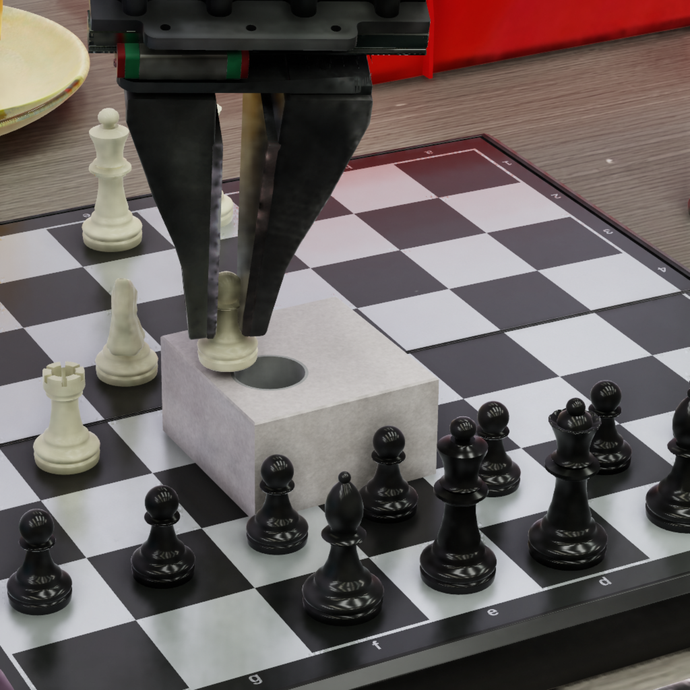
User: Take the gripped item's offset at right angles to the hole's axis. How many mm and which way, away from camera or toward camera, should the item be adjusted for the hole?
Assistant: 2.5 mm toward the camera.

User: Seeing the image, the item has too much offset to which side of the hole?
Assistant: The left
